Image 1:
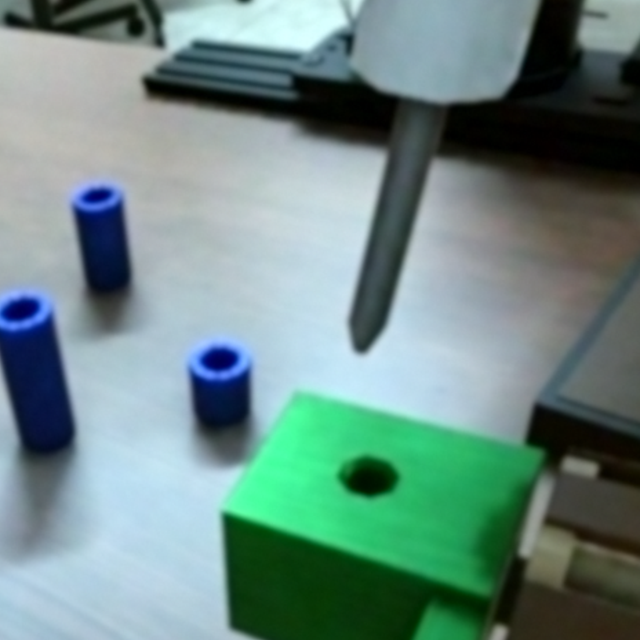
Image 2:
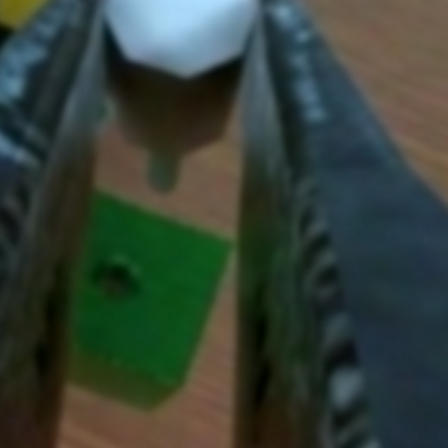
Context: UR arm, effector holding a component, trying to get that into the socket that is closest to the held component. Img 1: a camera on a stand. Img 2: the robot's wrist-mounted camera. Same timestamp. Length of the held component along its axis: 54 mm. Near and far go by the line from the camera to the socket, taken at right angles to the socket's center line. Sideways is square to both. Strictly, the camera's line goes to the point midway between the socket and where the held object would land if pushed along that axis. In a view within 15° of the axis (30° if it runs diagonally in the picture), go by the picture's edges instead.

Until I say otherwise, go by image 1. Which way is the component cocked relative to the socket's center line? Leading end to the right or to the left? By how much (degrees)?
left, 8.3°
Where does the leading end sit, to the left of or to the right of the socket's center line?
left
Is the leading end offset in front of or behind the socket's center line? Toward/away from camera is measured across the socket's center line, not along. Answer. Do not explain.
in front
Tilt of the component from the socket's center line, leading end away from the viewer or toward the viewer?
toward
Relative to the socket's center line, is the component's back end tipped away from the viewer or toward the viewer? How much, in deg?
away, 4.2°
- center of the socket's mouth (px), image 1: (368,476)
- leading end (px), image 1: (360,352)
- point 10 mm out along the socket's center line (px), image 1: (372,423)
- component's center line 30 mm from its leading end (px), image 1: (425,95)
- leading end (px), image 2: (161,189)
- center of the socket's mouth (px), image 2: (117,278)
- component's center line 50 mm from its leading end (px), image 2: (179,26)
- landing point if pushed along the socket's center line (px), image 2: (132,247)
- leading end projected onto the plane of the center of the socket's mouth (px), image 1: (349,505)
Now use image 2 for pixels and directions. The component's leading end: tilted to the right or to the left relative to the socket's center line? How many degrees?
right, 6.3°
